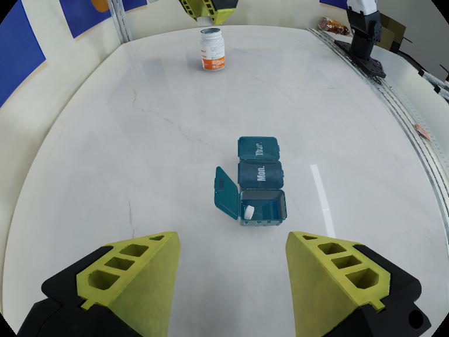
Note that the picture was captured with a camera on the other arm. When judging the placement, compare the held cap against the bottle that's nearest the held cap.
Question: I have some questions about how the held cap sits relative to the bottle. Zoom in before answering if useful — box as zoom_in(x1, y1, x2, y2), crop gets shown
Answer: zoom_in(170, 0, 270, 100)
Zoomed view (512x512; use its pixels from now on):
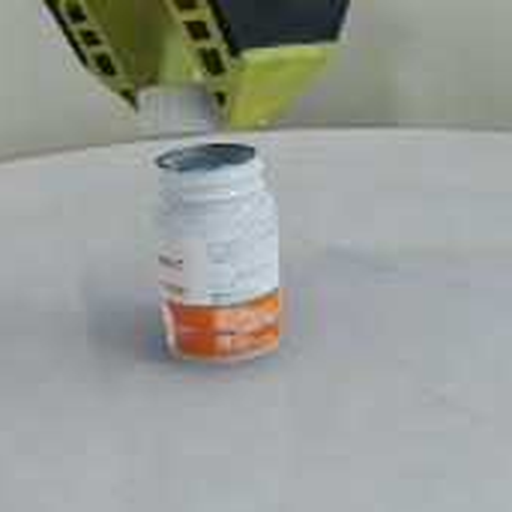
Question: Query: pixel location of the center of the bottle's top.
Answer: [207, 155]
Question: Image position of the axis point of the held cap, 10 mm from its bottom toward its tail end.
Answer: [201, 97]
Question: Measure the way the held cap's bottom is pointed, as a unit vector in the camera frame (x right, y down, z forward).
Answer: [0.05, 0.62, 0.78]
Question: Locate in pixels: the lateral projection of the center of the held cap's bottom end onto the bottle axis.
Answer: [204, 124]
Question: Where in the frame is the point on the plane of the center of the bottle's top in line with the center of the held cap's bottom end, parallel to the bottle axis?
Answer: [207, 154]
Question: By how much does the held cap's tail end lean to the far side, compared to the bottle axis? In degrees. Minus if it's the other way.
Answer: 6
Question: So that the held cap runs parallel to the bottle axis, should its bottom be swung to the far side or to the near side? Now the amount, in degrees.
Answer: 6° to the far side
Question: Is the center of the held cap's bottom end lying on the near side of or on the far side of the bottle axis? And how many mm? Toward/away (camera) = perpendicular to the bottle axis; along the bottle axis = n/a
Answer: Unclear from this view: somewhere between 15.0 mm to the near side and 4.0 mm to the far side. I'd look again from closer, or from another side.
